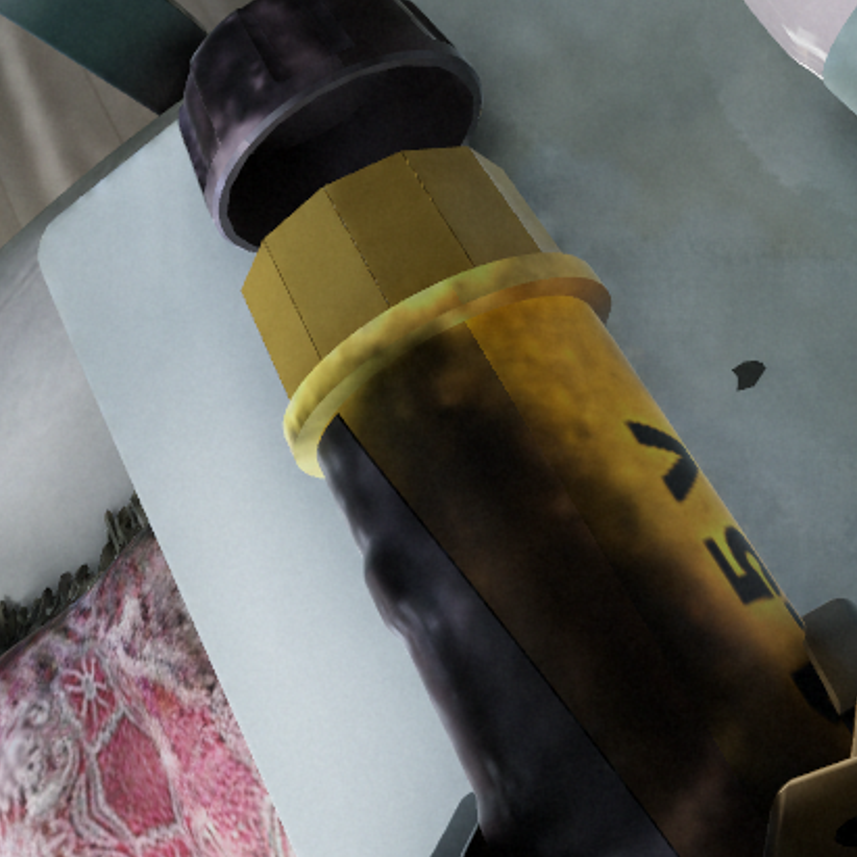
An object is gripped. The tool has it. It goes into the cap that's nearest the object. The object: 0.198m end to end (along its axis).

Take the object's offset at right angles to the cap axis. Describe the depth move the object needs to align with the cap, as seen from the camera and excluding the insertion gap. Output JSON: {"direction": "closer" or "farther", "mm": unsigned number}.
{"direction": "farther", "mm": 5.6}
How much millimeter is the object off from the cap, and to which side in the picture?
3.7 mm to the left
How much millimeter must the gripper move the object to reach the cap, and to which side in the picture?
3.7 mm to the right
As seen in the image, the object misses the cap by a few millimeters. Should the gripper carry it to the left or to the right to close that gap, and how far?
To the right, 3.7 mm
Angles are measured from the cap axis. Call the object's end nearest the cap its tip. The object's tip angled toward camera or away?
away
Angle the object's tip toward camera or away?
toward
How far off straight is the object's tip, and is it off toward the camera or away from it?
4°, away from the camera
